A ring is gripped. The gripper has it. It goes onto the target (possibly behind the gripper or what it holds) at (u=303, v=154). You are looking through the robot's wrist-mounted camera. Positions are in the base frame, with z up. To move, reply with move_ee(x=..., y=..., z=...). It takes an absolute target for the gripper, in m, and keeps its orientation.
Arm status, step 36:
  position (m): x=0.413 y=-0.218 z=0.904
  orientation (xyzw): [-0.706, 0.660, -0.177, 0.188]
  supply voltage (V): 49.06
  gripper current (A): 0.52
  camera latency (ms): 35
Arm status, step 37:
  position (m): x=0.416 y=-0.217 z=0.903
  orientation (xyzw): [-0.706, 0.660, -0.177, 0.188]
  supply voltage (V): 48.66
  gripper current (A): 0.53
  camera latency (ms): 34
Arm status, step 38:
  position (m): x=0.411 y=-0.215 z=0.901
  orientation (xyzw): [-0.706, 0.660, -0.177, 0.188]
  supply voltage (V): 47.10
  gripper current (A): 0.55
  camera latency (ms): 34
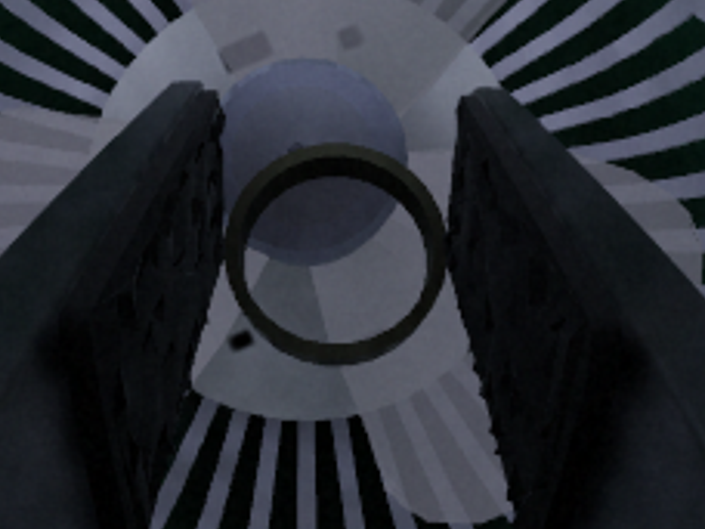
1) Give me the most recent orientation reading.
[-0.706, 0.660, -0.177, 0.188]
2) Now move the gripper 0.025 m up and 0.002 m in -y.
move_ee(x=0.411, y=-0.217, z=0.926)
